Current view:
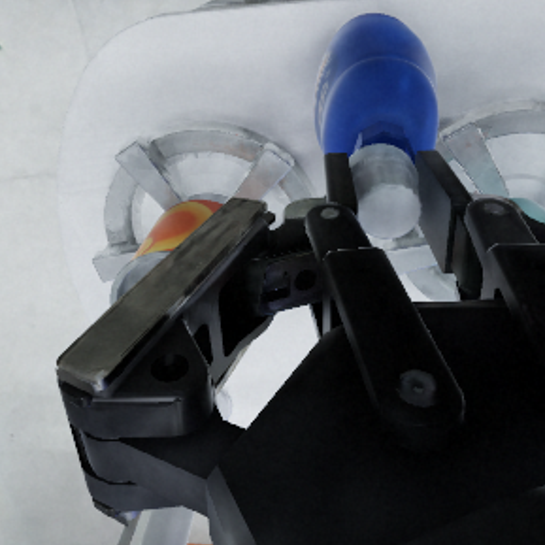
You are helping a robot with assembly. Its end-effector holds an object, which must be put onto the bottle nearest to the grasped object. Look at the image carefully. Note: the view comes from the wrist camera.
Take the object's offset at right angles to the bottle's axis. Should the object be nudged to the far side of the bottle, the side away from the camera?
No
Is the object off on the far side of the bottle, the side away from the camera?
Yes
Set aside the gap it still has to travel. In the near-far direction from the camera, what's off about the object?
It's too far from the camera.
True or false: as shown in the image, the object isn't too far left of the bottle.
False
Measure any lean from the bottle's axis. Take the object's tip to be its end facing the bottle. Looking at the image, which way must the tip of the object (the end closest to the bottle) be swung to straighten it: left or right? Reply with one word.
right
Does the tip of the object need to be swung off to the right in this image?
Yes.
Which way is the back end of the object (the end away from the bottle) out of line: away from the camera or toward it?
Away from the camera
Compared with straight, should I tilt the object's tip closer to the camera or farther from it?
Farther from the camera.
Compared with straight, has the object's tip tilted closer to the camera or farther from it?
Closer to the camera.
